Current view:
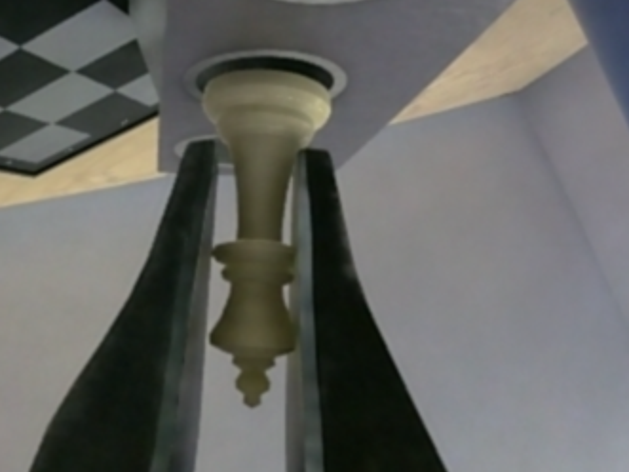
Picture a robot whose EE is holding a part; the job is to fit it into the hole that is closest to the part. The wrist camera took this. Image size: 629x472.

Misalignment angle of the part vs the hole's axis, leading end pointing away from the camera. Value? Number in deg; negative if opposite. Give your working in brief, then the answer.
If it were straight, the part would be seen about 69° from end-on
It's seen about 67° from end-on
Its tail end leans 69 - 67 = 2° nearer to the camera, so its leading end points further from the camera
Answer: 2

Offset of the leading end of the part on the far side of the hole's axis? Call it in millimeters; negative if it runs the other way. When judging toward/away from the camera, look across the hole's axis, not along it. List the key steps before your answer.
Leading end at x=267, y=95, hole at x=264, y=84
Gap along the axis ≈ 2.6 mm
Pushed straight in, it lands at x=267, y=83
Its miss has a component of 0.7 px nearer to the camera
Scale that way ≈ 1.79 px/mm
Offset = 0.7 / 1.79 = 0.4 mm
Answer: -0.4

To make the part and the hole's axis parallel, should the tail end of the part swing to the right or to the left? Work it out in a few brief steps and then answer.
Leading end at x=267, y=95
50 mm back along its center line: x=254, y=345
If it were straight, that would be at x=272, y=346
The difference has a component of 18.3 px to the left
At about 5.48 px/mm, that's 18.3 / 5.48 = 3.3 mm
Its tail end leans asin(3.3 / 50) = 4° that way, so its leading end points to the right
Answer: Right

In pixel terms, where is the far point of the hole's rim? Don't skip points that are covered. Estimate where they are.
x=265, y=107

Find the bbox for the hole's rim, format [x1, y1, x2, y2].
[195, 55, 334, 107]

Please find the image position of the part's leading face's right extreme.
x=330, y=98

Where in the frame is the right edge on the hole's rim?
x=334, y=83
